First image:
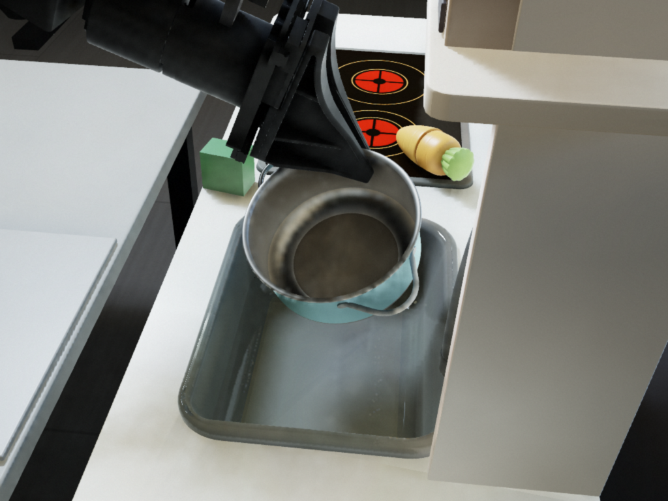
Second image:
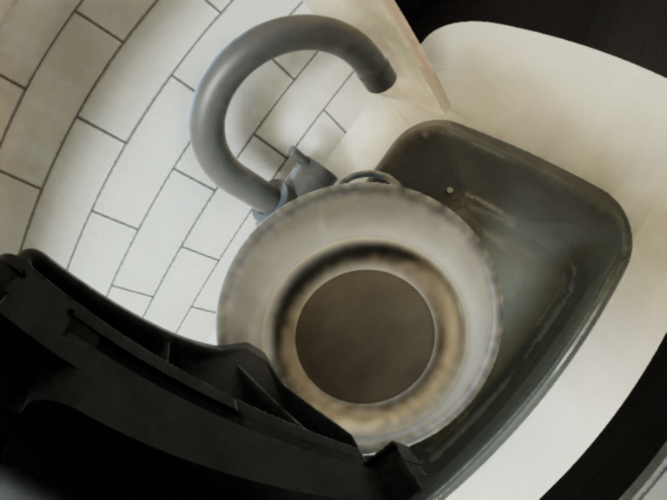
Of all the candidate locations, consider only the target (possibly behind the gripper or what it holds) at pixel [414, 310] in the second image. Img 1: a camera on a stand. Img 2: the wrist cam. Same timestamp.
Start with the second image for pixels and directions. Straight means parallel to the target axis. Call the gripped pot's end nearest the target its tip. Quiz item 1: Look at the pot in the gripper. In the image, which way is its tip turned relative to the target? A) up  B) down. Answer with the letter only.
B
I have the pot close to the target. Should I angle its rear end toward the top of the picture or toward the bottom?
Bottom
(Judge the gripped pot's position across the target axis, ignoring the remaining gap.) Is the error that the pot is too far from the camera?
Yes
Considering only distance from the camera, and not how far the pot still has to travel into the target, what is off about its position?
It is too far from the camera
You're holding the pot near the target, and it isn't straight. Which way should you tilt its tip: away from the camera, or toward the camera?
toward
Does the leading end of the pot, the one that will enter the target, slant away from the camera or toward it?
away
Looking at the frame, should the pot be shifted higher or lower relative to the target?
Higher
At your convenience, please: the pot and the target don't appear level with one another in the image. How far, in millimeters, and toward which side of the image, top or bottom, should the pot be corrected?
Toward the top, 20.1 mm
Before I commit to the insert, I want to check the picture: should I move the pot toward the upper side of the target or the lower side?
Move it toward the upper side in the picture.
